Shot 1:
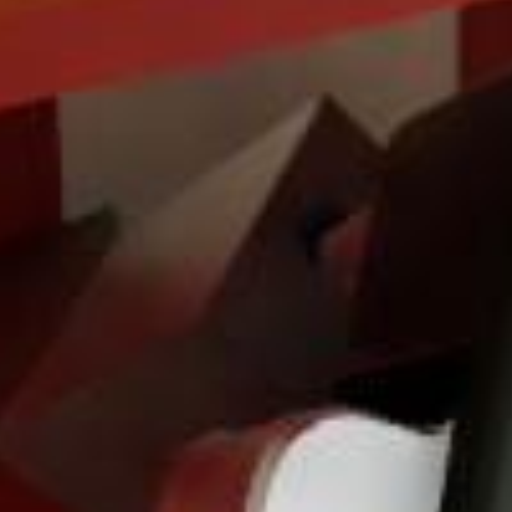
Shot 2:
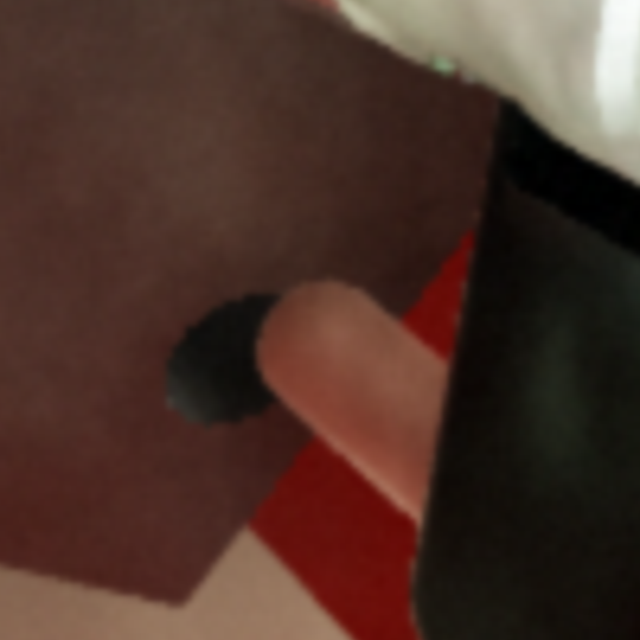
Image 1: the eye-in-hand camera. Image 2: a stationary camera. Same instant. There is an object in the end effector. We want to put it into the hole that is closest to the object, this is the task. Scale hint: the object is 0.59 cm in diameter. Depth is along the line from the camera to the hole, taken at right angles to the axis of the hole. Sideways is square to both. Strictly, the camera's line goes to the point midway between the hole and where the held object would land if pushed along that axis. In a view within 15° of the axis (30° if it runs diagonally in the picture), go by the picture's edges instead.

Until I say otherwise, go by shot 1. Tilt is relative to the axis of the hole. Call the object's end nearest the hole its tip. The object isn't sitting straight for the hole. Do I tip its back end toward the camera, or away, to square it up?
Away

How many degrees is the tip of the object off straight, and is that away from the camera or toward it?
11°, away from the camera

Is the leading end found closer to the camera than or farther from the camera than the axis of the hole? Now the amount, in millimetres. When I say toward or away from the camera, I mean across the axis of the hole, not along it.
3.1 mm closer

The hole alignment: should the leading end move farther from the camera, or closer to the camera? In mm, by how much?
3.1 mm farther
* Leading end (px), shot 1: [339, 264]
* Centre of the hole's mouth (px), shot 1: [329, 238]
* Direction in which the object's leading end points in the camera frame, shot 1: [-0.55, 0.31, 0.77]
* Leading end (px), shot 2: [294, 322]
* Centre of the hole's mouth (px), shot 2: [241, 360]
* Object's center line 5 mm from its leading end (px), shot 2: [360, 379]
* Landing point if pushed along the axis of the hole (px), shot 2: [272, 291]
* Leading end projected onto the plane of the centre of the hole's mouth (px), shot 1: [323, 273]

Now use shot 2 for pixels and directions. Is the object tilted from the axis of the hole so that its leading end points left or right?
Left

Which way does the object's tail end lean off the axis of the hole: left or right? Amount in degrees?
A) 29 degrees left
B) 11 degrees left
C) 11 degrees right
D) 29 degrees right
C
